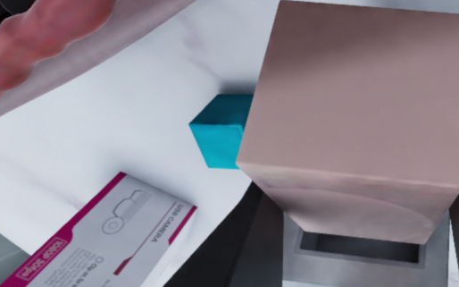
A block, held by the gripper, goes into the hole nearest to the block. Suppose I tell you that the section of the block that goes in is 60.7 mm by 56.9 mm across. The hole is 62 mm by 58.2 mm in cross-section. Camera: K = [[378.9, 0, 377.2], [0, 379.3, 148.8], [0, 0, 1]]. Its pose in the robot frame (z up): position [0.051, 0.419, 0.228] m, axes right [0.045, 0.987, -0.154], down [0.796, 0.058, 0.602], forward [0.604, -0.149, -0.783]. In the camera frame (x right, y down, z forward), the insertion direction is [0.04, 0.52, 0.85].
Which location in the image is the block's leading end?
[370, 183]

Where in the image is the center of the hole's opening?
[366, 203]

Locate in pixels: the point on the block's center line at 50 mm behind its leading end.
[367, 147]

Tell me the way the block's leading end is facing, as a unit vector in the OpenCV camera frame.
[0.01, 0.38, 0.93]

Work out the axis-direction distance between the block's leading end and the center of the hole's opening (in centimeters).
1.27 cm

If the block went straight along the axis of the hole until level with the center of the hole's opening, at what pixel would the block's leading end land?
[372, 193]

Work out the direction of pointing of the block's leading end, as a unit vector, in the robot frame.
[0.86, -0.11, -0.50]

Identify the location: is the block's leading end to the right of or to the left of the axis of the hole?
right

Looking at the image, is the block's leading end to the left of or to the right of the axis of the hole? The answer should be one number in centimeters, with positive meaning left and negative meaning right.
-0.37

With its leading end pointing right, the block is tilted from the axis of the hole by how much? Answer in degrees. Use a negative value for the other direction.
-1

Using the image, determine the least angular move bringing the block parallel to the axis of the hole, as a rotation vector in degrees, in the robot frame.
[1, -9, 3]

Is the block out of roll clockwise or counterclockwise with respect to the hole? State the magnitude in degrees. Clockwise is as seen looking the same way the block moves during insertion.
counterclockwise, 1 degree

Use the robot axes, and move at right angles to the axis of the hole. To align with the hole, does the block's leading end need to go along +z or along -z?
+z

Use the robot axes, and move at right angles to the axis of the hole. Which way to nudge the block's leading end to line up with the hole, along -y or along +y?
-y

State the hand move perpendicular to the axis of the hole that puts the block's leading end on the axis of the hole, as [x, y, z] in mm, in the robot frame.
[2.0, -2.2, 5.5]

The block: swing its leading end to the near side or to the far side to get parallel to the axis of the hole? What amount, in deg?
near side, 9 degrees

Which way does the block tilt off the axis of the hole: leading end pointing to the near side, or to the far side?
far side

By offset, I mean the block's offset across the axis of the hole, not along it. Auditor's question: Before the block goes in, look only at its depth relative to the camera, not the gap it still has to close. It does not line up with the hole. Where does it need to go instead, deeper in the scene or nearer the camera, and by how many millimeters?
Nearer the camera, 5.0 mm

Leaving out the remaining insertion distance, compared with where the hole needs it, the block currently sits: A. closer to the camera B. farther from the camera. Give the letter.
B
